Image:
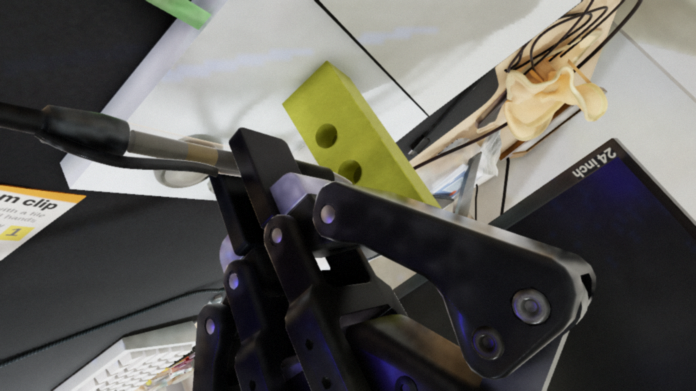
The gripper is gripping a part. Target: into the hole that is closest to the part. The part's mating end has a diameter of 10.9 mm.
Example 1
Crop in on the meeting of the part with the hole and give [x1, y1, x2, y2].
[310, 130, 410, 230]
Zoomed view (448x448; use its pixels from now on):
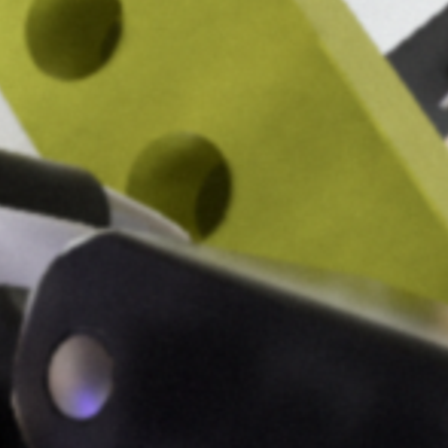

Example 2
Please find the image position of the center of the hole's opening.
(177, 190)

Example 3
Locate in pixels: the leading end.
(178, 247)

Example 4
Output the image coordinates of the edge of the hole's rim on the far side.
(126, 178)

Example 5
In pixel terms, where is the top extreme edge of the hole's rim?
(191, 131)

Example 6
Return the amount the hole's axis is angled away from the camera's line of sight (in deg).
27

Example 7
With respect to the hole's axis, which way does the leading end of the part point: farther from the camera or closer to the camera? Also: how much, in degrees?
12 deg closer

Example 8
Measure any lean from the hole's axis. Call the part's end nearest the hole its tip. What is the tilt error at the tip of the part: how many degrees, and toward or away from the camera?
12° toward the camera

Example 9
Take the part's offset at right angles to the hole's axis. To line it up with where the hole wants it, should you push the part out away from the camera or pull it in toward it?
Push out
